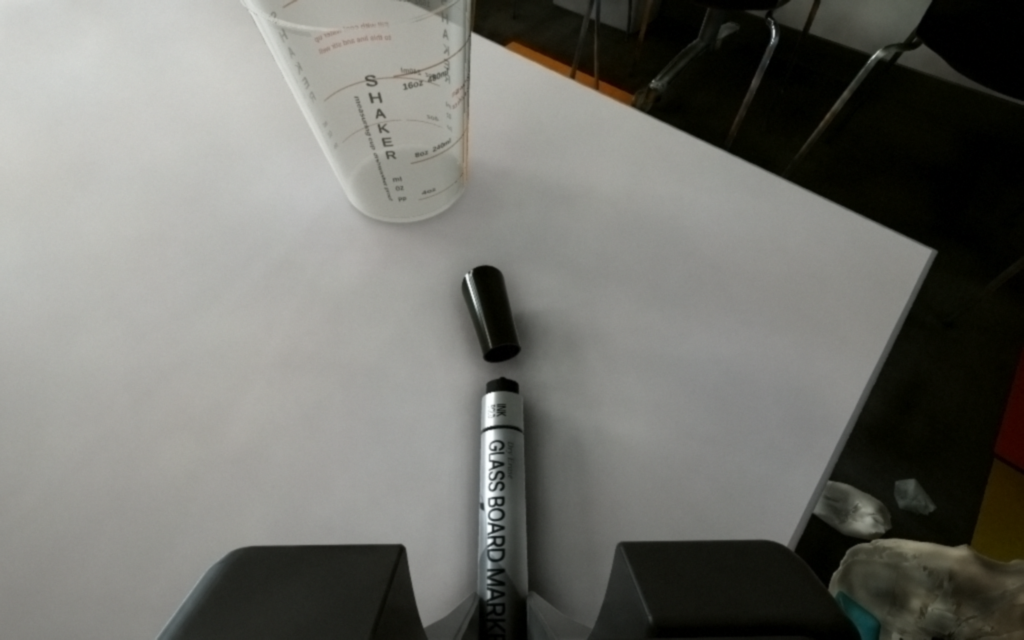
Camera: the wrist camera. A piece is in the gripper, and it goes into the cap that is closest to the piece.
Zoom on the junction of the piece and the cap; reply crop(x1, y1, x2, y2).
crop(440, 320, 620, 500)
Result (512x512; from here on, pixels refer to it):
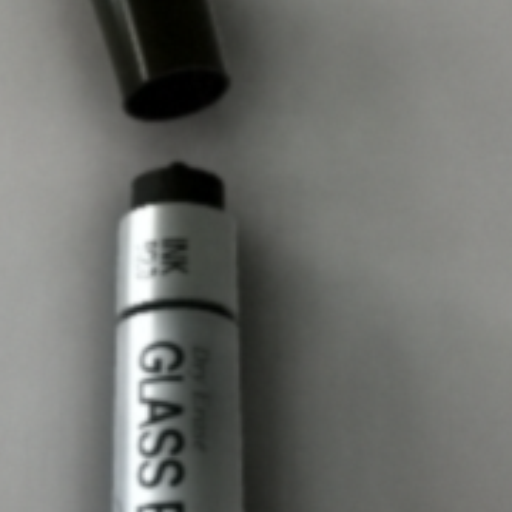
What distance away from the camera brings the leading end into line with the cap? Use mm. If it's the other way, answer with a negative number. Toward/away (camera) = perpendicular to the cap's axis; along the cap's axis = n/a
-2
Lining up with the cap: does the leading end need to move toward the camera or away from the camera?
Toward
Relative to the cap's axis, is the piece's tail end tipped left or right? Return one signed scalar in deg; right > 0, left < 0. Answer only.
-13
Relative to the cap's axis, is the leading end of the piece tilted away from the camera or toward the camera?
Away
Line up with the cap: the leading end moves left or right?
Right
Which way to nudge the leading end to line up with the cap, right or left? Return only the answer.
Right
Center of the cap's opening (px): (177, 94)
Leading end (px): (177, 162)
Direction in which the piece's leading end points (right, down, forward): [-0.01, -0.84, 0.54]
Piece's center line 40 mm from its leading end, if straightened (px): (252, 444)
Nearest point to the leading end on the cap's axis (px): (192, 151)
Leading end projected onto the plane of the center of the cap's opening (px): (162, 106)
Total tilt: 14 deg
